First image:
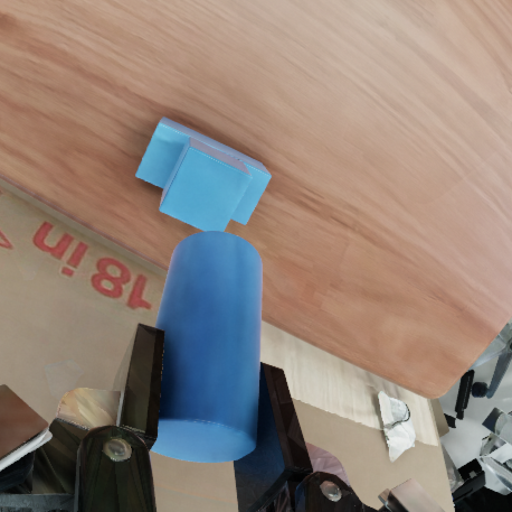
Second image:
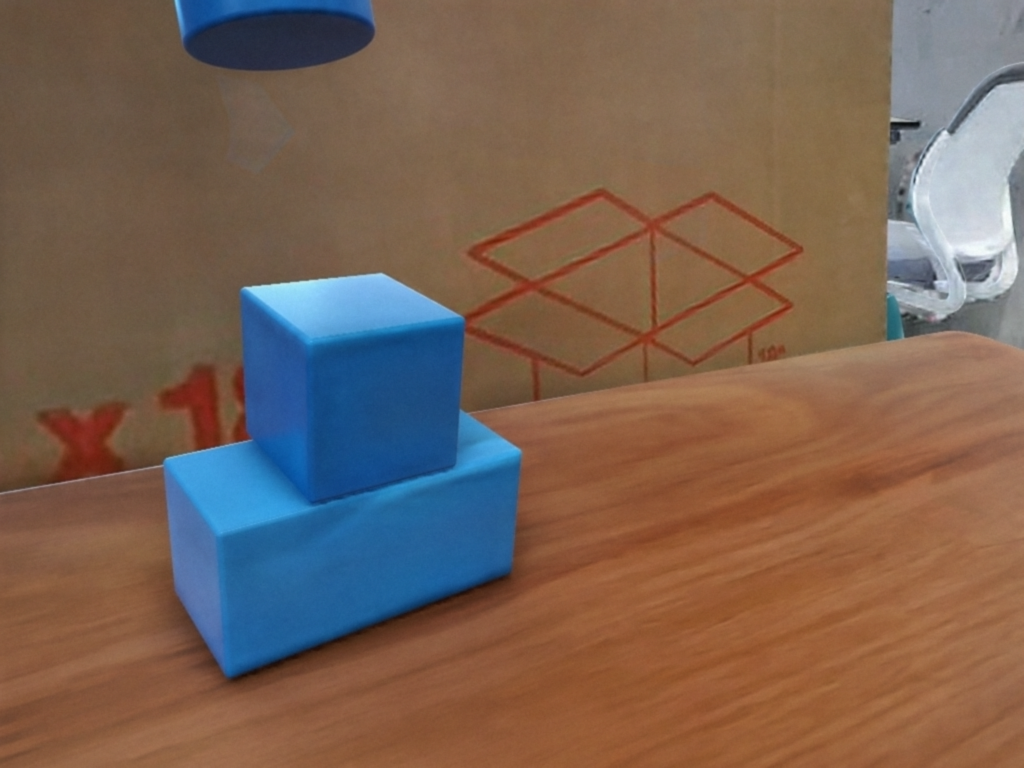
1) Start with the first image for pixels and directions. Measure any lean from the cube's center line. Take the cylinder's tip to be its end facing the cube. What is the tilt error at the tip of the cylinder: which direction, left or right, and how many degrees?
Right, 11°
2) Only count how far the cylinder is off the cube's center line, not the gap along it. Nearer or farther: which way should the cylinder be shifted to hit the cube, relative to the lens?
Nearer
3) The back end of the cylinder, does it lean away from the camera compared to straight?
Yes
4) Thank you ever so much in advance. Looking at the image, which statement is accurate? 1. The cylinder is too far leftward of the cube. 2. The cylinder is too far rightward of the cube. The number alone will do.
2
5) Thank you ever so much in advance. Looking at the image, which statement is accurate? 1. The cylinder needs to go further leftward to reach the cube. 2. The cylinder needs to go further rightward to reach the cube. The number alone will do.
1
